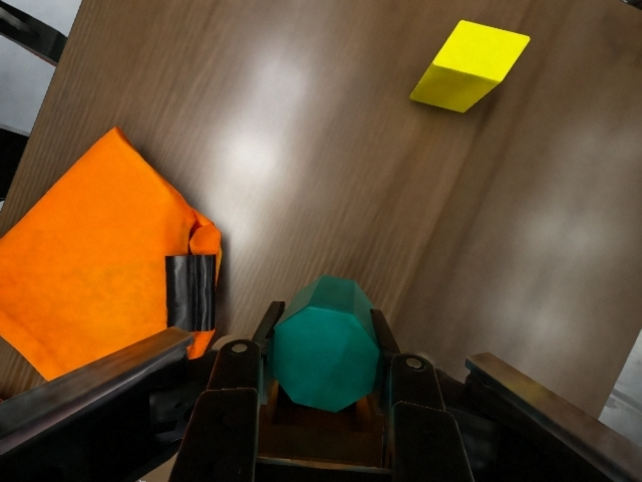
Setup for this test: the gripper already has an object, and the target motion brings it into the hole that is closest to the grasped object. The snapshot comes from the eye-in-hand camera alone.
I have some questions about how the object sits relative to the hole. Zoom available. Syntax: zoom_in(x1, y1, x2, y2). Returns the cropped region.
zoom_in(170, 172, 480, 482)
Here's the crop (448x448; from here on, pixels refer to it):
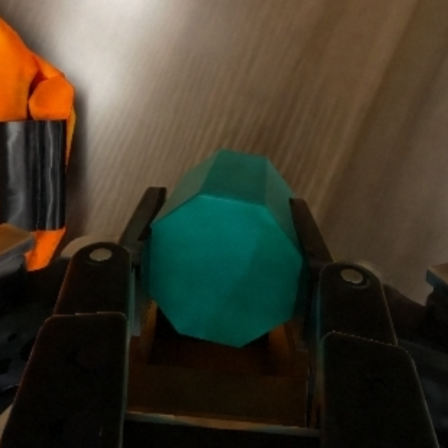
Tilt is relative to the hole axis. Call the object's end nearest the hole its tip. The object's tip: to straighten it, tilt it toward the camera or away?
Toward, by 7.2°.
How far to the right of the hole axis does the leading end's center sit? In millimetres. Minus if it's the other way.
0.4
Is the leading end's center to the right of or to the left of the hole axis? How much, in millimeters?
right, 0.4 mm
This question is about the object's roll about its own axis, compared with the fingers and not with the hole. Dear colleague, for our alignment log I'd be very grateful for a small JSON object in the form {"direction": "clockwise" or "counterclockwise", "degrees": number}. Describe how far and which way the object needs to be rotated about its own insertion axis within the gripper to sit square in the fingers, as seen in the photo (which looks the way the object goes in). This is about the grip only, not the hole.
{"direction": "counterclockwise", "degrees": 6.2}
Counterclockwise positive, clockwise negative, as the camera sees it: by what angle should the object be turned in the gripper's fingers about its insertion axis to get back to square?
6.2°
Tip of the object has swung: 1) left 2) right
1
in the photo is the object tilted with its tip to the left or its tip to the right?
left
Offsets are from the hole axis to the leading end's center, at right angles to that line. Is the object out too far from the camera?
No
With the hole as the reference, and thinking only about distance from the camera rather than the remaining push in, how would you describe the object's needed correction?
Further from the camera
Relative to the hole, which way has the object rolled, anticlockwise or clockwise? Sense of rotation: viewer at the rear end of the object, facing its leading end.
clockwise
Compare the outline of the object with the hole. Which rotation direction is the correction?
Counterclockwise
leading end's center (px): [219, 291]
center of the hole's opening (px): [215, 318]
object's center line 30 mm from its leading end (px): [234, 196]
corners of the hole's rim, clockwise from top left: [159, 277], [273, 288], [296, 378], [132, 362]
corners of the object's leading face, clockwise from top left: [201, 250], [253, 261], [245, 351], [172, 333]
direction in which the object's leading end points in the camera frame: [-0.14, 0.98, 0.16]
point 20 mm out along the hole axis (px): [221, 255]
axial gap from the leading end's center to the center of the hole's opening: 11.2 mm
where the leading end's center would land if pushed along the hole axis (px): [216, 328]
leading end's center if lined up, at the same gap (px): [219, 283]
